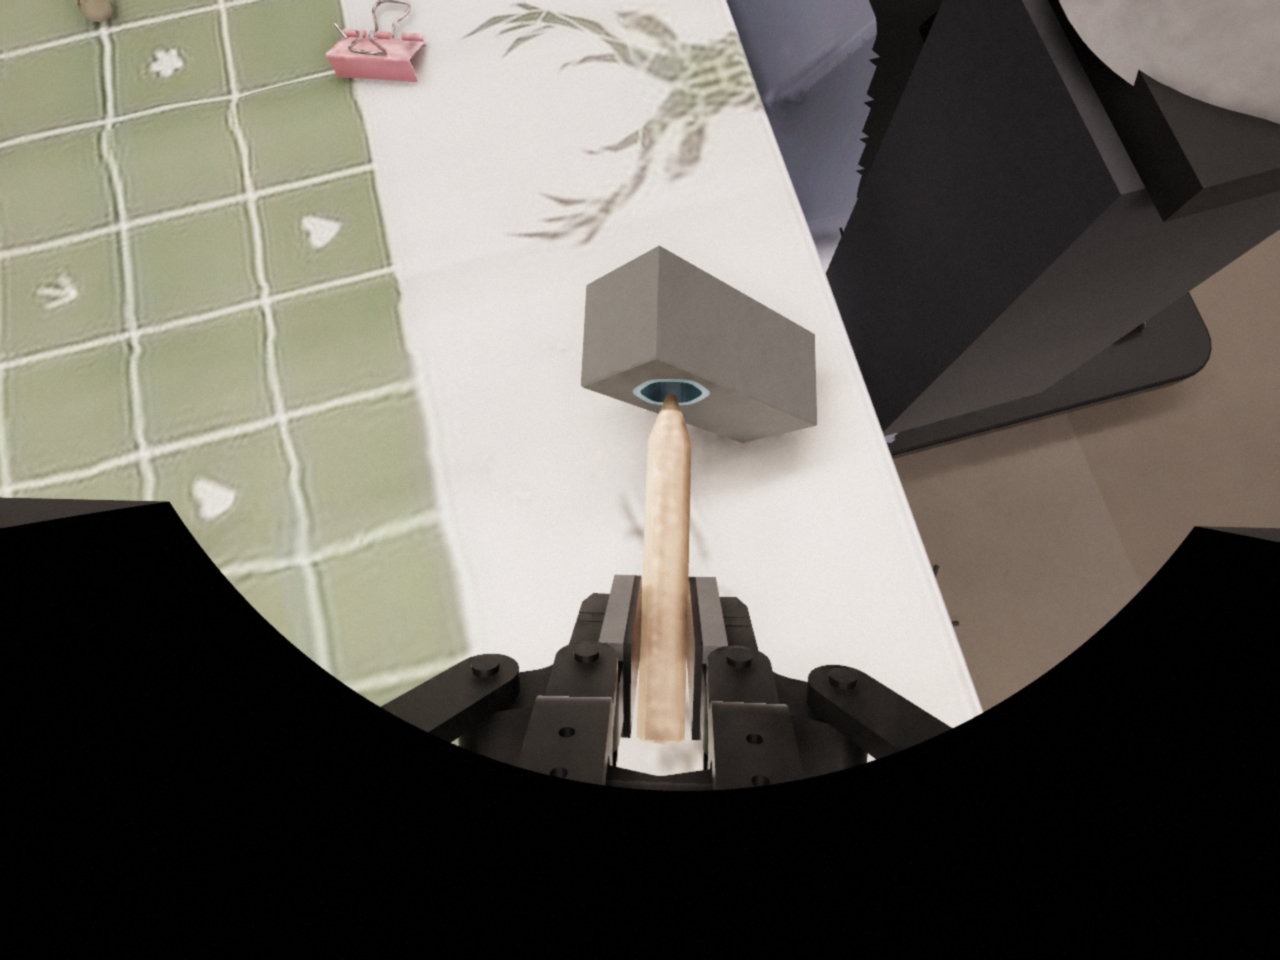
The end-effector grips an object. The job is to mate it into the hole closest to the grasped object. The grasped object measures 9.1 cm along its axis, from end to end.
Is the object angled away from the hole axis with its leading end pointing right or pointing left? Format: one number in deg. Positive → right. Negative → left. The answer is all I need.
0
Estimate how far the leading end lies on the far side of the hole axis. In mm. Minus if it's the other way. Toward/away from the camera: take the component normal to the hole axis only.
-2.8
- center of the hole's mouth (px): [671, 392]
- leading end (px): [671, 395]
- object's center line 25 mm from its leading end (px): [668, 483]
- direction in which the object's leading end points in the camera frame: [0.04, -0.97, 0.23]
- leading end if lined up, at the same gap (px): [671, 399]
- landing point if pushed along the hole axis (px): [671, 389]
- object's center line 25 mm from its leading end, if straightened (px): [669, 483]
